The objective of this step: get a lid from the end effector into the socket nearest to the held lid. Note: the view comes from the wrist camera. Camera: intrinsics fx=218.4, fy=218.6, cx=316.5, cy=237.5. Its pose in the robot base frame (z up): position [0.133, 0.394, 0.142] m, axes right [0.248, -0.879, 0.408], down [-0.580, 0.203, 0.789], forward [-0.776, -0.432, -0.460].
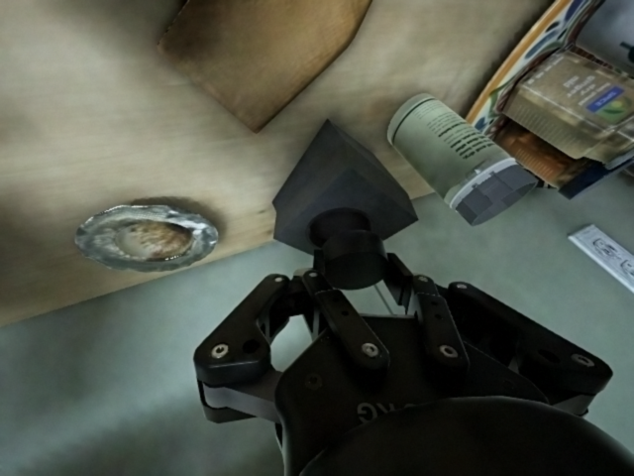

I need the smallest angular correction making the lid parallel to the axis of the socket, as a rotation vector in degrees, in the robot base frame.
[1, -4, 2]
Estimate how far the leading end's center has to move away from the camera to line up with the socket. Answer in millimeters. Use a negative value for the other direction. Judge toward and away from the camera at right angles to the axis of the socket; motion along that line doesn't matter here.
-3.0
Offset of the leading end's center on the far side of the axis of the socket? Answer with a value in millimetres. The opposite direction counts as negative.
+3.0
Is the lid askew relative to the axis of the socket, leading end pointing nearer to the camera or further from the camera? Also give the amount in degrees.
further, 5°
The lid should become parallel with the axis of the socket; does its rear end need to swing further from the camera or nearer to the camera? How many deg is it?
further, 5°
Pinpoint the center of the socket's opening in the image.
(339, 232)
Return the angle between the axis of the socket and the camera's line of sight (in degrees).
51°
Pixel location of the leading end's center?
(351, 252)
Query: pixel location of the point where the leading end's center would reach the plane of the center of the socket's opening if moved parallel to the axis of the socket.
(349, 233)
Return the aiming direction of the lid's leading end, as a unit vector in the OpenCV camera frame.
[-0.03, -0.73, 0.68]
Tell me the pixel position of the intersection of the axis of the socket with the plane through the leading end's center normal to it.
(341, 251)
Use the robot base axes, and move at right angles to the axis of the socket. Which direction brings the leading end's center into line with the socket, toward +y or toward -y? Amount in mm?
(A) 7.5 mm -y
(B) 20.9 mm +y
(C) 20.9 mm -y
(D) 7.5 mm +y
D
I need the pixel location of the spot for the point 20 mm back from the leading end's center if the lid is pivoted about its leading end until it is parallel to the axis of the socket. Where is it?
(355, 274)
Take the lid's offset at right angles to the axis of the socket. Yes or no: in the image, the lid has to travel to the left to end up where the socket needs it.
Yes
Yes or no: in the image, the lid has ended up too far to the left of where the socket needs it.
No
